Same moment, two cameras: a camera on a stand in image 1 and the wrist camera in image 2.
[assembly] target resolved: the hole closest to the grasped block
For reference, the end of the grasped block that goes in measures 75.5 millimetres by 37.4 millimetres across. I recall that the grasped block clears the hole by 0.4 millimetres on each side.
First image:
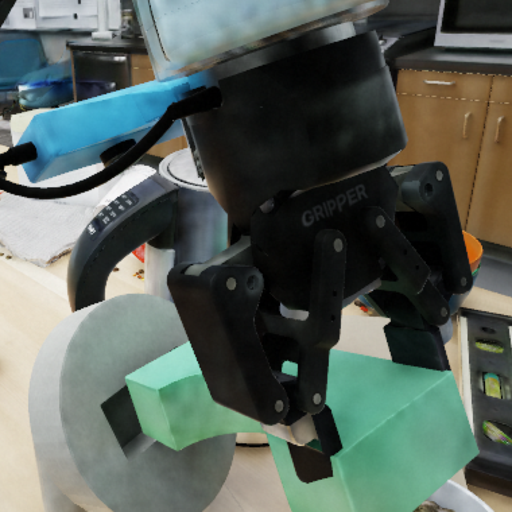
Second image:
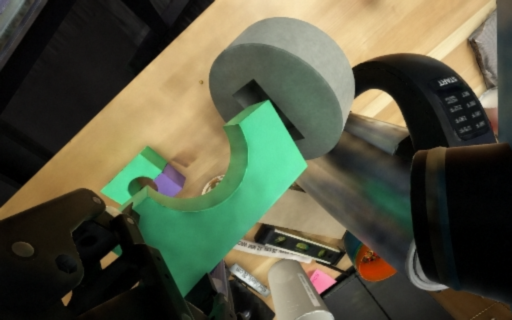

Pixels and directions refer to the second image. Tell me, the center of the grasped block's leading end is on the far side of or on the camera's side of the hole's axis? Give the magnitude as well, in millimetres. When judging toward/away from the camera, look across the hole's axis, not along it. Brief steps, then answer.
The second image: leading end at (278, 135), hole at (268, 116)
The first image: leading end at (179, 378), hole at (154, 401)
Let g be the gap along the axis, d the offset away from the second image's camera, and s the offset to the right in the second image
s ≈ 18.0 mm
In the second image it looks 9.9 mm out along the axis: 0.78 g + 0.62 d - 0.04 s = 9.9
In the first image it looks -12.3 mm across the axis (down is positive): 0.63 d - 0.78 s = -12.3
Solving: g = 11.4 mm, d = 2.8 mm
Answer: Far side, 2.8 mm
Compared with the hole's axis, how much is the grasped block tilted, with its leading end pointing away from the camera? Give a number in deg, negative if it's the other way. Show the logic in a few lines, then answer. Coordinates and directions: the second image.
If it were straight, the grasped block would be seen about 54° from end-on
It's seen about 61° from end-on
Its tail end leans 61 - 54 = 7° away from the camera, so its leading end points towards the camera
Answer: -7
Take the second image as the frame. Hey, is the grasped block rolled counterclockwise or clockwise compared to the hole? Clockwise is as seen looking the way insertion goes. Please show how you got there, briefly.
Across its leading end, its midline runs from (258, 102) to (295, 164)
Matched to the hole, that would run from (256, 102) to (297, 164)
So it's rolled about 3° clockwise
Answer: Clockwise
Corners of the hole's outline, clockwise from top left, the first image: (99, 404), (176, 345), (205, 397), (129, 464)
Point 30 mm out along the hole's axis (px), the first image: (186, 398)
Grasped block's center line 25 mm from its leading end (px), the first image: (204, 386)
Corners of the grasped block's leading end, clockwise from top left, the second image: (248, 105), (269, 98), (308, 166), (284, 162)
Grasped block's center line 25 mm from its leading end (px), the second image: (261, 151)
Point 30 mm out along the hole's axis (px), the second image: (254, 138)
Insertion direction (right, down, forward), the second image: [0.46, -0.77, 0.44]
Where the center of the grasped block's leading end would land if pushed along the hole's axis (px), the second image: (282, 127)
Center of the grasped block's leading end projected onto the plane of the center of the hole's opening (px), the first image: (167, 379)
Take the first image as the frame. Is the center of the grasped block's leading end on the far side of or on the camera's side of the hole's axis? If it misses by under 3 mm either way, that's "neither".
Far side
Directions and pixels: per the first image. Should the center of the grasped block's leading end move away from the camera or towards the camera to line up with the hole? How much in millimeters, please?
Towards, 13.7 mm
